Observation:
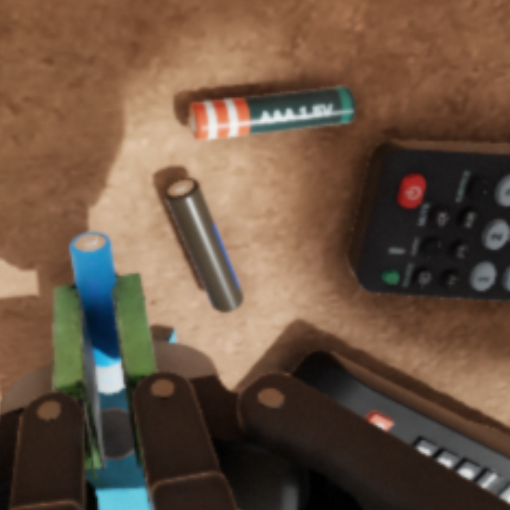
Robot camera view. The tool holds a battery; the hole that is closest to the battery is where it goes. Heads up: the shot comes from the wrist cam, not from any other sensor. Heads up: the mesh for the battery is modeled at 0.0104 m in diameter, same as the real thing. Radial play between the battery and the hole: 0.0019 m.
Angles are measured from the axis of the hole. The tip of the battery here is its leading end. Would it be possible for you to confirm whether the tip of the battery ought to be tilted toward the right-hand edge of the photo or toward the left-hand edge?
It ought to be tilted toward the left-hand edge.
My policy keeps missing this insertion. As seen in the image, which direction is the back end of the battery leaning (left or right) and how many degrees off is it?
Left, 4 degrees
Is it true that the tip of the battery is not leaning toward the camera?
No
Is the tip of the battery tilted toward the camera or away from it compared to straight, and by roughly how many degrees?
Toward the camera, 2°
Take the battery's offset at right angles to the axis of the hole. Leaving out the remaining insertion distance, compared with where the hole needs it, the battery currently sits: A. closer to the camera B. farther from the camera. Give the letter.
B
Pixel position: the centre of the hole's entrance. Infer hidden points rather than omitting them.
(113, 432)
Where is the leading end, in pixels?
(110, 379)
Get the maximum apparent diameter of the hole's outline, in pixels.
54
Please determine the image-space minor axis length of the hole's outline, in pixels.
47
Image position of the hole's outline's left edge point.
(86, 434)
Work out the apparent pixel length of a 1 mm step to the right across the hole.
3.8
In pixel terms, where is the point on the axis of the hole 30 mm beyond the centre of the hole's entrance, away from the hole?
(107, 341)
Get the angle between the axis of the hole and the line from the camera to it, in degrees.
40
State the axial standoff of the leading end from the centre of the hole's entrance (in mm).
9
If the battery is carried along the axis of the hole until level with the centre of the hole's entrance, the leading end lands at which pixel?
(112, 405)
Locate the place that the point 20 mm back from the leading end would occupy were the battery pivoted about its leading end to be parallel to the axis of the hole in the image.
(106, 319)
